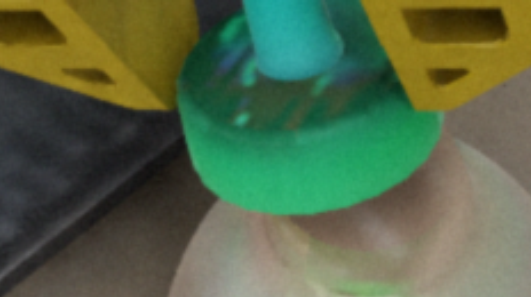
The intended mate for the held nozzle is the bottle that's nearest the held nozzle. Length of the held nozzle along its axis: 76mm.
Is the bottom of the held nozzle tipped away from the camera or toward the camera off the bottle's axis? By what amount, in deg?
Toward, 19°
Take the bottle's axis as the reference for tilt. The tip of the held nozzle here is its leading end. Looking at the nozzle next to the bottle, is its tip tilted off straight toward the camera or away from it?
Its tip is tilted off toward the camera.
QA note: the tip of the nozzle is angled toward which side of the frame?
Right
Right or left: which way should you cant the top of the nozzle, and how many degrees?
Right, 6 degrees
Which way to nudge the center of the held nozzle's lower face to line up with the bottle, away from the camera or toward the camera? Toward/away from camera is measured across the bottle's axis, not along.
Toward
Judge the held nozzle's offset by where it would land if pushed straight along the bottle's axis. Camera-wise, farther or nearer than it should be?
Farther
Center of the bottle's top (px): (366,169)
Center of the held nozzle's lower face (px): (318,136)
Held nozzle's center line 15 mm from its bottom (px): (295,39)
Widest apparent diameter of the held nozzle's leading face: 256 px
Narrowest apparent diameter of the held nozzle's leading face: 153 px
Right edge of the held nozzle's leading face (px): (444,114)
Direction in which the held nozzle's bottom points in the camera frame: [0.12, 0.73, 0.68]
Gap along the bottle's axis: 6.1 mm
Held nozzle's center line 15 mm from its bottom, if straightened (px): (311,67)
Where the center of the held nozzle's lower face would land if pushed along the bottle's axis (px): (321,162)
